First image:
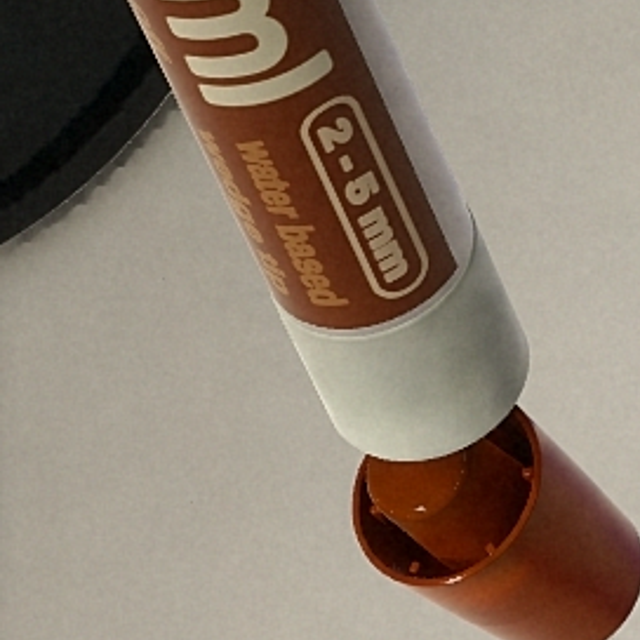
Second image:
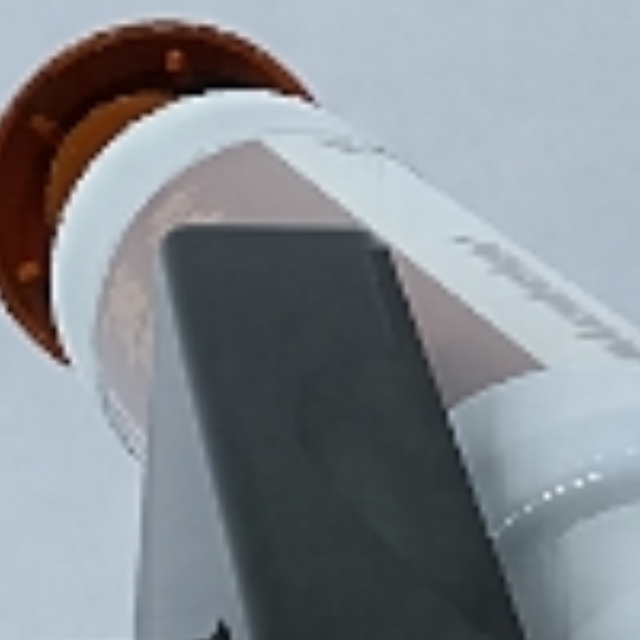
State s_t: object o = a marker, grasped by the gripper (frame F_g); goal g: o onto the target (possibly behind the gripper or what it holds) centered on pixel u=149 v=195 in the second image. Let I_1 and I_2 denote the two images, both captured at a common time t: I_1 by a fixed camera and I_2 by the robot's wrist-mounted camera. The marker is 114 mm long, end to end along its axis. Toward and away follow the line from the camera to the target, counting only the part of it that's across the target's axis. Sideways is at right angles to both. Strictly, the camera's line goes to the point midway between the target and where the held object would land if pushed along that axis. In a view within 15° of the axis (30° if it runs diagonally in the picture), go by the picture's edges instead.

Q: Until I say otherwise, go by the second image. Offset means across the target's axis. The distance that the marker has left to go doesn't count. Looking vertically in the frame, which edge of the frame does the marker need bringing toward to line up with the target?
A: The top edge
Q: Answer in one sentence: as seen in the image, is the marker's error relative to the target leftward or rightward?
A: Its error is rightward.
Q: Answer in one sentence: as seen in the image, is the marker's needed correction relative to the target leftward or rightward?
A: Its needed correction is leftward.
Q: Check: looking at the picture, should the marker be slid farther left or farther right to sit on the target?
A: Farther left
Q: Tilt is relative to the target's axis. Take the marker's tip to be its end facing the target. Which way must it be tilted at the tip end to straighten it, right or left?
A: right
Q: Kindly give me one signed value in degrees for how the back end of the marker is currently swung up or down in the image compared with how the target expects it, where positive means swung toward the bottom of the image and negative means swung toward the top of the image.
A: +13°
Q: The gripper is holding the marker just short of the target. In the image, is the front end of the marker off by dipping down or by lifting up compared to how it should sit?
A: up
